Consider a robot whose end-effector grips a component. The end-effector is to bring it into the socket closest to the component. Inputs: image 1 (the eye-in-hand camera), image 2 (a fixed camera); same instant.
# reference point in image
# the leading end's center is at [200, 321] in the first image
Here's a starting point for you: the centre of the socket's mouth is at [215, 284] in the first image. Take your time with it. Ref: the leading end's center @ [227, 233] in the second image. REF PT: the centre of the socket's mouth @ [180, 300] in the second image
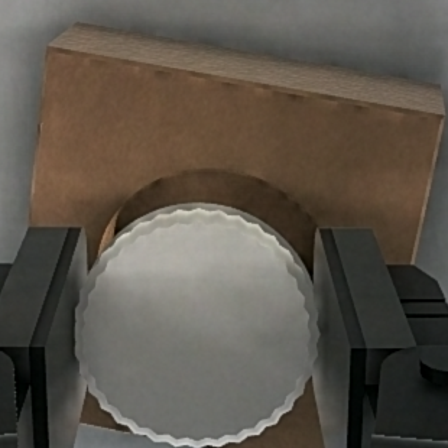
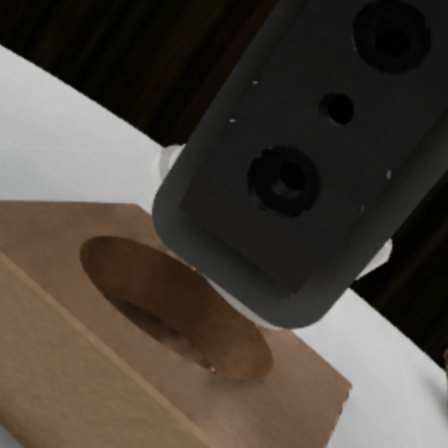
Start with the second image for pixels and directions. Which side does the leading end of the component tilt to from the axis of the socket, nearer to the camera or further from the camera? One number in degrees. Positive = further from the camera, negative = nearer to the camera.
+10
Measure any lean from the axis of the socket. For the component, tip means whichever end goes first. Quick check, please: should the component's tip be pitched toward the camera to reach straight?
Yes
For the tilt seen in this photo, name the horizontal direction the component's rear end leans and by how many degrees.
Right, 18°
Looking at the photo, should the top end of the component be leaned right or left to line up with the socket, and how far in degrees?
Left, 18°
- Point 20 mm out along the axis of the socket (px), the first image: [194, 345]
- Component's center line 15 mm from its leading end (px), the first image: [198, 333]
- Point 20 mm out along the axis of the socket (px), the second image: [260, 191]
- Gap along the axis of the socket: 12 mm
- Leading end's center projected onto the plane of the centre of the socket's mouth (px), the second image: [180, 298]
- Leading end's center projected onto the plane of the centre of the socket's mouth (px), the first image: [212, 285]
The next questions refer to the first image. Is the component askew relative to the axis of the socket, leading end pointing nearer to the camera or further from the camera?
Further
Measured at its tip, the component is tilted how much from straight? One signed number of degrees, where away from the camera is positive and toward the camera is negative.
+20°
